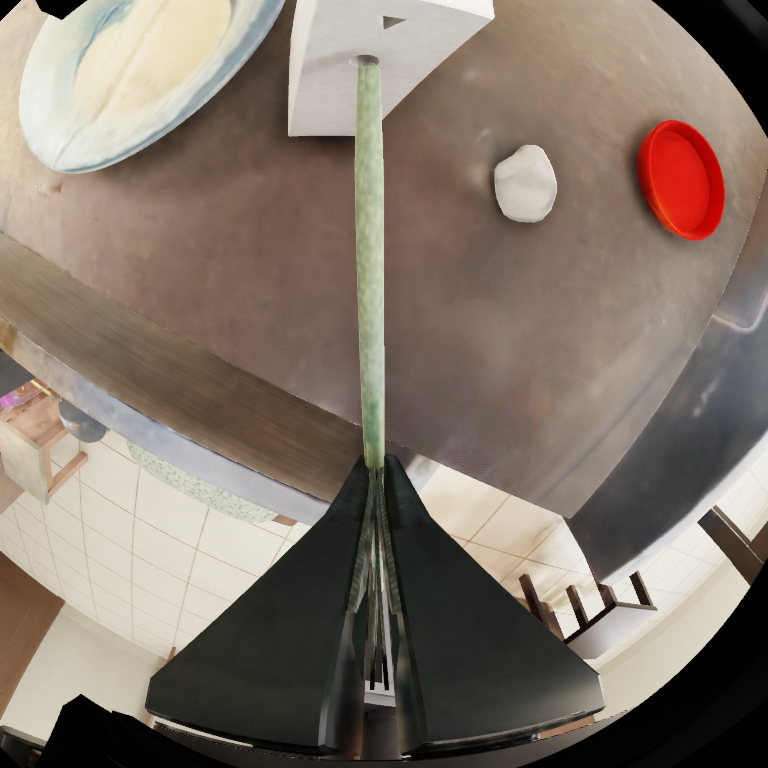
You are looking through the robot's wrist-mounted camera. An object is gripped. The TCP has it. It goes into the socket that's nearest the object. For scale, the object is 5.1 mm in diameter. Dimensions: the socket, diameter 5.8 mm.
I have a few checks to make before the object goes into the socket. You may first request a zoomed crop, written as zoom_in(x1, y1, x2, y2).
zoom_in(230, 0, 470, 240)
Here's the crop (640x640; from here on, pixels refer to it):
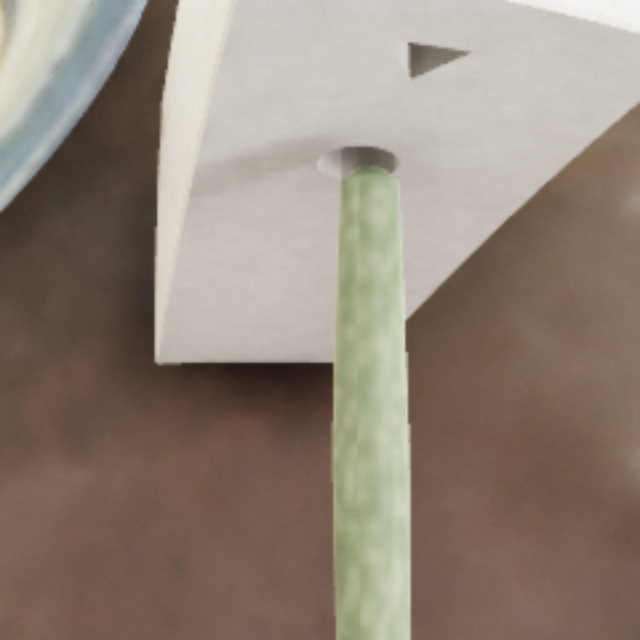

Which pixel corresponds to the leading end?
[369, 170]

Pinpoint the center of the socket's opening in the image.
[358, 163]

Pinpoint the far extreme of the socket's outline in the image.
[358, 180]

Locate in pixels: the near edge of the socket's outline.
[357, 145]

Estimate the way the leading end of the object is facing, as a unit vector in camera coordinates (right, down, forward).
[0.00, -0.86, -0.51]

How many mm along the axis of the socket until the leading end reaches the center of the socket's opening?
3 mm

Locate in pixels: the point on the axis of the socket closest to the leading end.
[358, 198]

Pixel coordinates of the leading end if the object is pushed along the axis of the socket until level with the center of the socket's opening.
[368, 134]

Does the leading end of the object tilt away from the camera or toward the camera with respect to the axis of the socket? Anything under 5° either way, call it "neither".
toward

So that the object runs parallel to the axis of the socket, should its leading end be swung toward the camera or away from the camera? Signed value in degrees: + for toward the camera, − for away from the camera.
-9

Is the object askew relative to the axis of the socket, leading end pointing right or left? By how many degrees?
1° right

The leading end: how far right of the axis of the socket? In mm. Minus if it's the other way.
1

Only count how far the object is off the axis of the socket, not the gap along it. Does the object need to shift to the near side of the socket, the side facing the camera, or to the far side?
far

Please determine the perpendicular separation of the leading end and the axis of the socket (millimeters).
5
